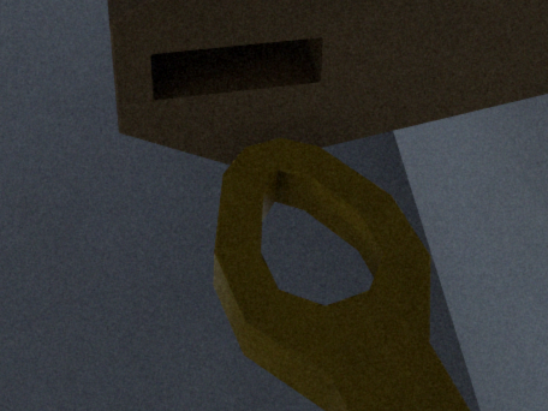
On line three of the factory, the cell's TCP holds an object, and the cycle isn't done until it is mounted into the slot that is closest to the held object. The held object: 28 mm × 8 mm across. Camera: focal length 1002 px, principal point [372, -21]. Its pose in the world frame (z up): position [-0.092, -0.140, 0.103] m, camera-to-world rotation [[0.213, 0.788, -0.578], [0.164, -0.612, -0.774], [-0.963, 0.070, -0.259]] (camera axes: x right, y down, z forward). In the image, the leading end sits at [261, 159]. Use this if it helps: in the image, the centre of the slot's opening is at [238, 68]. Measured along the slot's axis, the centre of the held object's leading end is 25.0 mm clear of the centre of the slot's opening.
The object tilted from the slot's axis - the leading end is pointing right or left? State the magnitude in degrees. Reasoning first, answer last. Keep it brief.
Leading end at [261, 159]
30 mm back along its center line: [342, 309]
If it were straight, that would be at [298, 314]
The difference has a component of 44.6 px right
At about 7.42 px/mm, that's 44.6 / 7.42 = 6.0 mm
Its back end leans asin(6.0 / 30) = 12° that way, so its leading end points left
Answer: Left, 12°
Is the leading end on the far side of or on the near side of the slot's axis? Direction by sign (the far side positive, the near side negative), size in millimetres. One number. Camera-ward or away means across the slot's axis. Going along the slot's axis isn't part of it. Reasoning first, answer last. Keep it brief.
Leading end at [261, 159], slot at [238, 68]
Gap along the axis ≈ 25.0 mm
Pushed straight in, it lands at [238, 60]
Its miss has a component of 7.8 px to the near side
Scale that way ≈ 4.31 px/mm
Offset = 7.8 / 4.31 = 1.8 mm
Answer: -1.8
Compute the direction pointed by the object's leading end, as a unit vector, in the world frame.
[-0.94, -0.26, 0.21]
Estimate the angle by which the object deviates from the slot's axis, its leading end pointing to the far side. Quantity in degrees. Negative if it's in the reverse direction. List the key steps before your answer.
If it were straight, the object would be seen about 45° from end-on
It's seen about 51° from end-on
Its back end leans 51 - 45 = 6° to the far side, so its leading end points to the near side
Answer: -6
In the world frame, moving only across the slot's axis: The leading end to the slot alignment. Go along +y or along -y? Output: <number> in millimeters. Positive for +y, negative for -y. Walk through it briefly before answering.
Move right ≈ -0.2 mm, along [-0.06, 0.18, -0.98]
Move to the far side ≈ 1.8 mm, along [0.31, -0.93, -0.19]
y: -0.2 × 0.18 + 1.8 × -0.93 = -1.7 mm
Answer: -1.7
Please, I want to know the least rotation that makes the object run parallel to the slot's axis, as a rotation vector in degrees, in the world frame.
[4, -12, 3]
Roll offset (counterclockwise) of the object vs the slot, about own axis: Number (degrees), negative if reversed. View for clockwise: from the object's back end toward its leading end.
-1
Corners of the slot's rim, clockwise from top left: [150, 54], [323, 37], [320, 82], [153, 100]
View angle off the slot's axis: 40°
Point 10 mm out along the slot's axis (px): [247, 105]
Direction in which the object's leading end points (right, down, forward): [-0.45, -0.57, 0.69]
